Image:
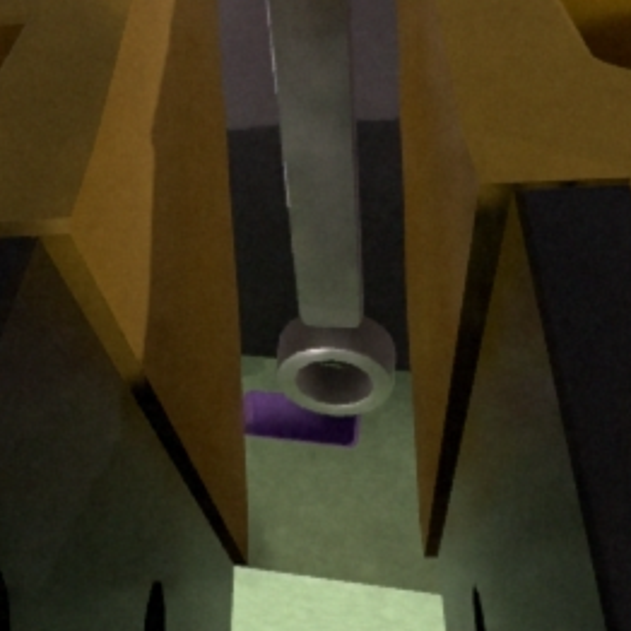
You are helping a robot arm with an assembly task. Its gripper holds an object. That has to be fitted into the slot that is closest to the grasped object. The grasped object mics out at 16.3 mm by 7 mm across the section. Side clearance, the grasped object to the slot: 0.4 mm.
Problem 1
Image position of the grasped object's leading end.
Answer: (337, 397)
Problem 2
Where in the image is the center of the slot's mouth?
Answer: (299, 418)
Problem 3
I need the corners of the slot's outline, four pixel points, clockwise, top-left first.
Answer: (249, 391), (357, 403), (353, 446), (240, 433)
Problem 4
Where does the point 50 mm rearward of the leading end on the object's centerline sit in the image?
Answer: (319, 137)
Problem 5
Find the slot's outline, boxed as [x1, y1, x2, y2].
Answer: [240, 391, 357, 446]
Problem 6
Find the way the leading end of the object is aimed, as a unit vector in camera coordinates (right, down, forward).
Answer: [0.11, 0.72, 0.68]
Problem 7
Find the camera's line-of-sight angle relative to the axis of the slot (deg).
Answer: 34 degrees
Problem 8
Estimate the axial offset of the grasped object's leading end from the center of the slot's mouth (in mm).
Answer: 10.2 mm
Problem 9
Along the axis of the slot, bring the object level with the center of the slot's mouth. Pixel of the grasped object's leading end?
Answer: (338, 437)
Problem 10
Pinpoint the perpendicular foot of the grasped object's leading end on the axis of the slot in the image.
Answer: (297, 378)
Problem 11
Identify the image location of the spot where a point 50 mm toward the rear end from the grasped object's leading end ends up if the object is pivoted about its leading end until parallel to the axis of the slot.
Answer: (334, 130)
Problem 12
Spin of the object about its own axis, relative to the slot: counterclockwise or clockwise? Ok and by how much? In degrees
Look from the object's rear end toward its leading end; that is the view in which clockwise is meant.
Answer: counterclockwise, 2 degrees
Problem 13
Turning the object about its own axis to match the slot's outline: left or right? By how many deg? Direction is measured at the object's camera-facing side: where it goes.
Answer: left, 2 degrees
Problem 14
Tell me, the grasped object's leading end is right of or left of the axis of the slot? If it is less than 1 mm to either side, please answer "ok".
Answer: right
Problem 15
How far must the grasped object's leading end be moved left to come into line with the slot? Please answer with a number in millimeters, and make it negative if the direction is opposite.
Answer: 5.7
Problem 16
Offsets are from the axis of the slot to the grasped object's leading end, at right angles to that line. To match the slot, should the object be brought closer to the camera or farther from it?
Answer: Farther
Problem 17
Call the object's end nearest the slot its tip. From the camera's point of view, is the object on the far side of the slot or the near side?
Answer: The near side
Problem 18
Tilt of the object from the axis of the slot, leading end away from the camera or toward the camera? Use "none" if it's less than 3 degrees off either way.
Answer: none
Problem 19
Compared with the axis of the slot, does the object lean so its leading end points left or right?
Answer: right
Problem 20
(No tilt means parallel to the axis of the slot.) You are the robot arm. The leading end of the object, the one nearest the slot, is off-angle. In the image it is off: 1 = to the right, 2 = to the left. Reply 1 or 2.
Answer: 1
